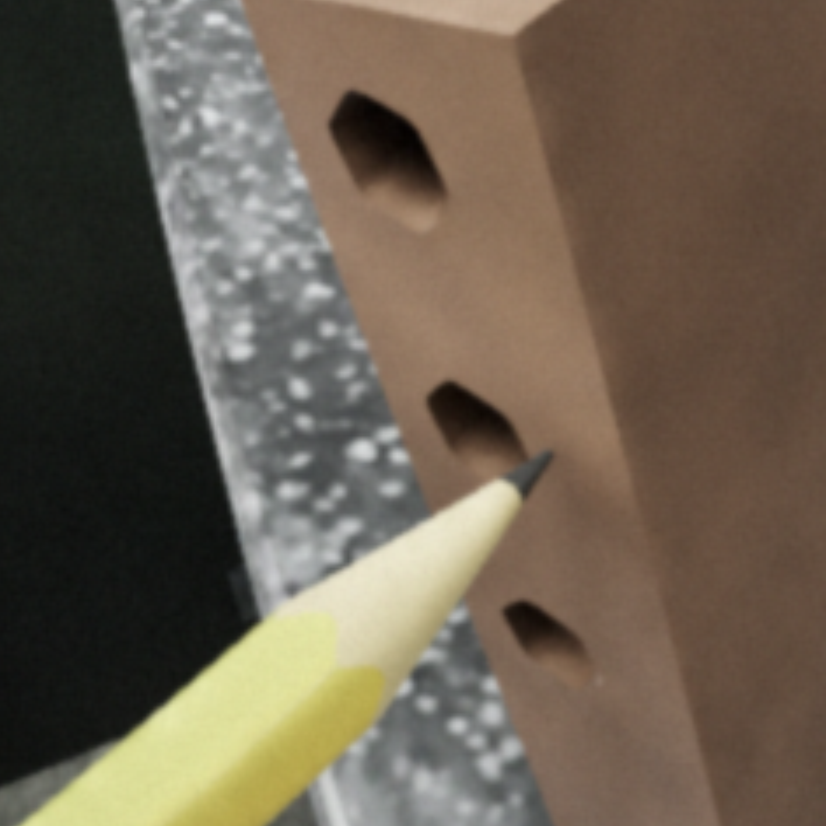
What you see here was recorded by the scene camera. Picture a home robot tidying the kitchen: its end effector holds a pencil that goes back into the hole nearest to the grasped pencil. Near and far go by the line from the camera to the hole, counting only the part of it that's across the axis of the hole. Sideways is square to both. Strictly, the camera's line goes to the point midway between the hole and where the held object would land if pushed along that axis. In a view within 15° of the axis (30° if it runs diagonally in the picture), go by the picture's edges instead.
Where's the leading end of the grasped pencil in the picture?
(549, 453)

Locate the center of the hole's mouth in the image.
(480, 438)

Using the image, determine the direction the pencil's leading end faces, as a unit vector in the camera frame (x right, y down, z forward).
[0.64, -0.44, 0.62]

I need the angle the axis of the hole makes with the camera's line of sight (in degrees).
64

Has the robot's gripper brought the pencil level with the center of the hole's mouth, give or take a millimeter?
yes

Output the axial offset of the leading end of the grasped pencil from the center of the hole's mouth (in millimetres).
0.3

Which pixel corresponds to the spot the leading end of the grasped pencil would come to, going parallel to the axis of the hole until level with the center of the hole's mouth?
(553, 449)

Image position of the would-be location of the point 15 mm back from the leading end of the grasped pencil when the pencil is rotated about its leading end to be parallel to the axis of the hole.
(343, 646)

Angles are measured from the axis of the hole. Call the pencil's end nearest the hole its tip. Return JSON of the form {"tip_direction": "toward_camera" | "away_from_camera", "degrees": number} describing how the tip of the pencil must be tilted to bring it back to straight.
{"tip_direction": "toward_camera", "degrees": 5}

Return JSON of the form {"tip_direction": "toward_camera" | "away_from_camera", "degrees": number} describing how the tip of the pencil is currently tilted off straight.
{"tip_direction": "away_from_camera", "degrees": 5}

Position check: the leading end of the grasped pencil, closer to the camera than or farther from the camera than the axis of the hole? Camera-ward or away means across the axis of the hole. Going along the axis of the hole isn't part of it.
closer

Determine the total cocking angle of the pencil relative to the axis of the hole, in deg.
5
